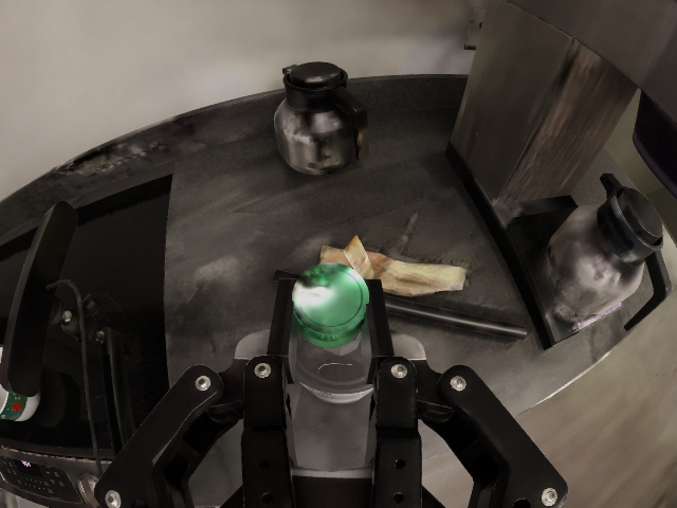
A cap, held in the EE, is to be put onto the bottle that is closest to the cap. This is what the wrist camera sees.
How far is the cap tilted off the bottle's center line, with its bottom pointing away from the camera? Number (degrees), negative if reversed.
0
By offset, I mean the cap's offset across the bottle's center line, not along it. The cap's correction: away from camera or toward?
Away from the camera.
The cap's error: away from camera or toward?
Toward the camera.
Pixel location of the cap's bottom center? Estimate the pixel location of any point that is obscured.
(329, 314)
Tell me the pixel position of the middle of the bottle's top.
(340, 325)
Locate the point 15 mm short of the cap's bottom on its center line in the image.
(329, 300)
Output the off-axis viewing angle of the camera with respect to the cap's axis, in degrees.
20°
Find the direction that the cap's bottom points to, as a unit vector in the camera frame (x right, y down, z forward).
[-0.03, 0.53, 0.85]
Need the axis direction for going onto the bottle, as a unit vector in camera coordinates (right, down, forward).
[0.00, 0.52, 0.85]
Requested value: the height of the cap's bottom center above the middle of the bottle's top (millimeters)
24.8 mm
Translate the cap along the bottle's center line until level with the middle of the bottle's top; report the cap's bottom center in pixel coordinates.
(331, 330)
